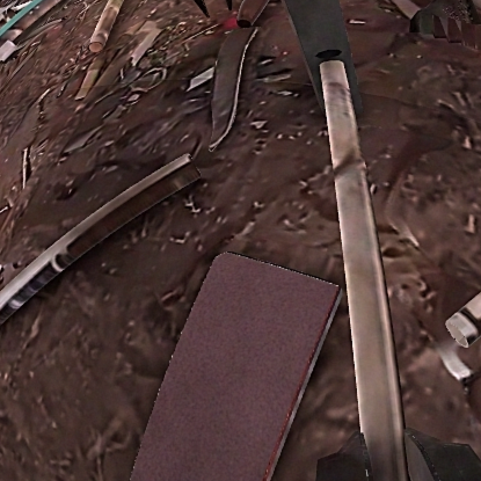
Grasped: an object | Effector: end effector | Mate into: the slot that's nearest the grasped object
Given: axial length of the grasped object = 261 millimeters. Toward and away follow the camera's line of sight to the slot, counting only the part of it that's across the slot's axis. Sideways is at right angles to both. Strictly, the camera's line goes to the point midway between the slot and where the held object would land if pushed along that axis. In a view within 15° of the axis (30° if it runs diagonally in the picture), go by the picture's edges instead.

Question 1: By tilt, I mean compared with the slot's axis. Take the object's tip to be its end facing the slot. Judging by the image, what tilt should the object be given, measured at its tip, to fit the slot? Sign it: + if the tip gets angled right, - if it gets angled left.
-8°
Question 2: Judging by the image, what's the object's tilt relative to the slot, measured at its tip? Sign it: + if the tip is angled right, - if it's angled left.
8°
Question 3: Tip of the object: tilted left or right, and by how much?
Right by 8°
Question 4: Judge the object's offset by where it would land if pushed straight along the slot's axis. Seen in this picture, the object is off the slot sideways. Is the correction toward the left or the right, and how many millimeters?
Toward the right, 2 mm
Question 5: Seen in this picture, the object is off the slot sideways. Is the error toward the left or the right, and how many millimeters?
Toward the left, 2 mm
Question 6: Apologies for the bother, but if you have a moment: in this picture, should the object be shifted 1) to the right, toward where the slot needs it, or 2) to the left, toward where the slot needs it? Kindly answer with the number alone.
1
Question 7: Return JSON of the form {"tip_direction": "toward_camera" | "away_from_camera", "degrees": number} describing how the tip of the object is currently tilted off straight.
{"tip_direction": "away_from_camera", "degrees": 15}
